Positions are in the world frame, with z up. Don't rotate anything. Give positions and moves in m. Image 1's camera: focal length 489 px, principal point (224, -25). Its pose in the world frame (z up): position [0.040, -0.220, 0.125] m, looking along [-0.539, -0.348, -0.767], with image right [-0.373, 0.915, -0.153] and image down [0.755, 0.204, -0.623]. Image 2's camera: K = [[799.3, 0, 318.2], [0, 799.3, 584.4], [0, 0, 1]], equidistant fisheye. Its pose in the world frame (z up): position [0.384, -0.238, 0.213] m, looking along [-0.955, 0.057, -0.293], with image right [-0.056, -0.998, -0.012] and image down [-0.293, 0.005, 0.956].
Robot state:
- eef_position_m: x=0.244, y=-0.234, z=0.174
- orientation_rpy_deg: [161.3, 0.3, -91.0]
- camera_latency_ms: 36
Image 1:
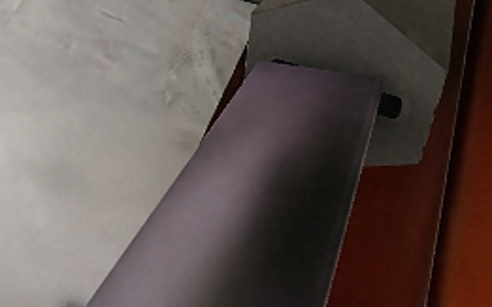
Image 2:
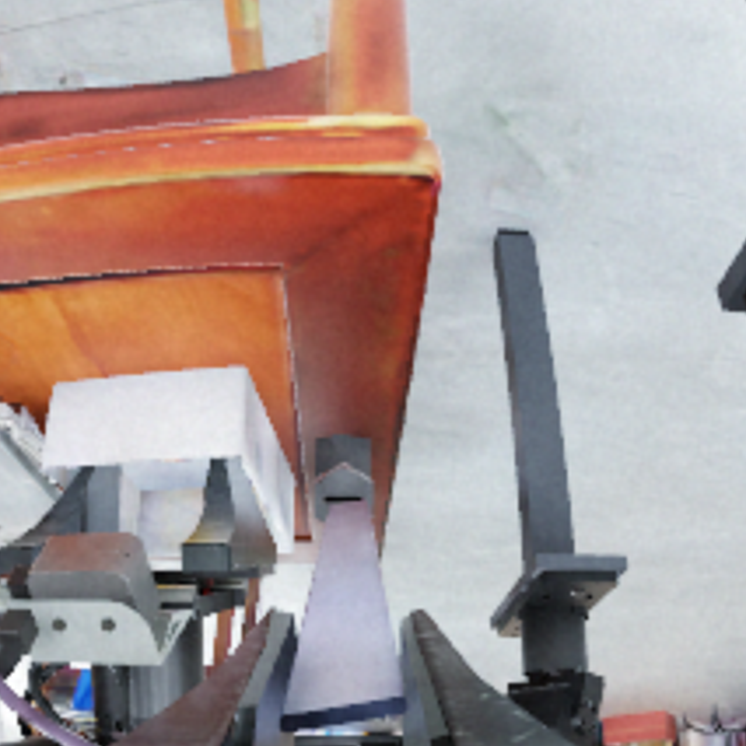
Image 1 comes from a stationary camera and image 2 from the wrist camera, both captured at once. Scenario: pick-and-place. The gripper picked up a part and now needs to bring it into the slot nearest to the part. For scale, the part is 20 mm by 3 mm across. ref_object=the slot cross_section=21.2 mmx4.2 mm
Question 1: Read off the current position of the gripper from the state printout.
x=0.244, y=-0.234, z=0.174

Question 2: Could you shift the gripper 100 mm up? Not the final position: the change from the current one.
x=0.000, y=0.000, z=0.100
